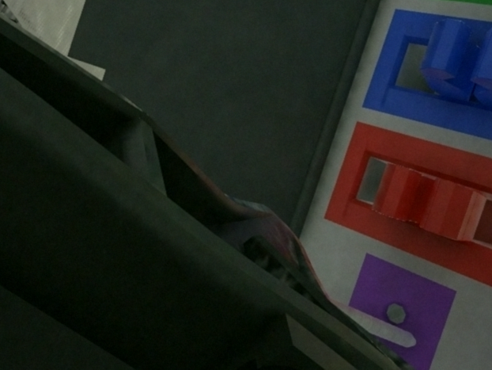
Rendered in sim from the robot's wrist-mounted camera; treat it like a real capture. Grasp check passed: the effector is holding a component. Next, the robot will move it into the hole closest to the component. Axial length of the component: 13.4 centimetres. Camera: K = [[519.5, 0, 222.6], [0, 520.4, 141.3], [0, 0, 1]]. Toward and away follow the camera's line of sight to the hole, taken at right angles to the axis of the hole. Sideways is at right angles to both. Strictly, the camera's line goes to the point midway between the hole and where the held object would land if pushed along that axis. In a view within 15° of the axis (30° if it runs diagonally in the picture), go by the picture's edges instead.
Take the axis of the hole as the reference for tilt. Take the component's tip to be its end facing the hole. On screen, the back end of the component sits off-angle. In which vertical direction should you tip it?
Down

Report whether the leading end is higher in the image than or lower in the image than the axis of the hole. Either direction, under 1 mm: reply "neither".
lower

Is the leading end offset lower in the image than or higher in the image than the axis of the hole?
lower

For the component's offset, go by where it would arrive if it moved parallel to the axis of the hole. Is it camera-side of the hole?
Yes.

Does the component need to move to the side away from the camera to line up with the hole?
Yes

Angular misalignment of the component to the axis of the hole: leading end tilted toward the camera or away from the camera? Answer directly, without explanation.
toward

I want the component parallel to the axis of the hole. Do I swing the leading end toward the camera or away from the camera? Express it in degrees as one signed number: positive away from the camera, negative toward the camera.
3
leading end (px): (412, 341)
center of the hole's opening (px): (394, 314)
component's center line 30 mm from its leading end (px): (367, 323)
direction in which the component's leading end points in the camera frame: [0.69, 0.42, 0.59]
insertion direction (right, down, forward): [0.55, 0.16, 0.82]
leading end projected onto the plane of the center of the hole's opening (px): (416, 339)
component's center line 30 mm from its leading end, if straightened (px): (387, 356)
